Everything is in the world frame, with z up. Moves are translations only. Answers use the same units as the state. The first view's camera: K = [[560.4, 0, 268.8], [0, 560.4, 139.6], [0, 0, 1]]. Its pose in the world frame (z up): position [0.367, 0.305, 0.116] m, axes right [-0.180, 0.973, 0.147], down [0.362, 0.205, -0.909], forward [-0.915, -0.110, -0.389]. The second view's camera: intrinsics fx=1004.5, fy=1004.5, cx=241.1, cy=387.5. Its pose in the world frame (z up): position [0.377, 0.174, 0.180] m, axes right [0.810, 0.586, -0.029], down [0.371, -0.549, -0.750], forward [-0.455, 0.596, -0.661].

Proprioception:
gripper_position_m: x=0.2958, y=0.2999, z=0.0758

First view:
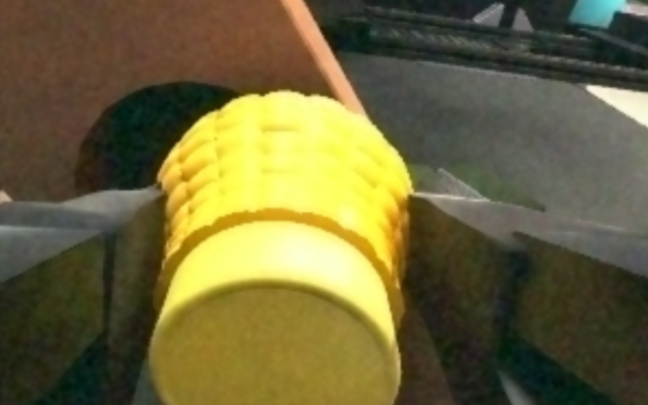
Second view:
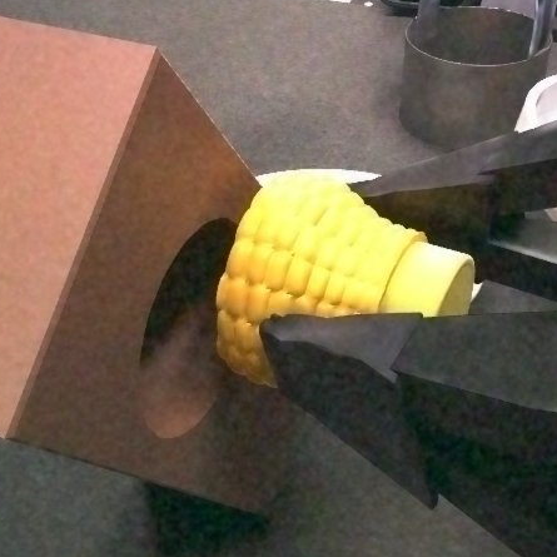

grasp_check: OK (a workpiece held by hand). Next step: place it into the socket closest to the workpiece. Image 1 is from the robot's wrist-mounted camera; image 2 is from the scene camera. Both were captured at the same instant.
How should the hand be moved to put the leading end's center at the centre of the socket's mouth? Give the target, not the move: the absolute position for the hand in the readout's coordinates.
x=0.2928, y=0.2840, z=0.0712
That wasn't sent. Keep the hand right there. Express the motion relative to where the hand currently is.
x=0.0000, y=0.0000, z=0.0000
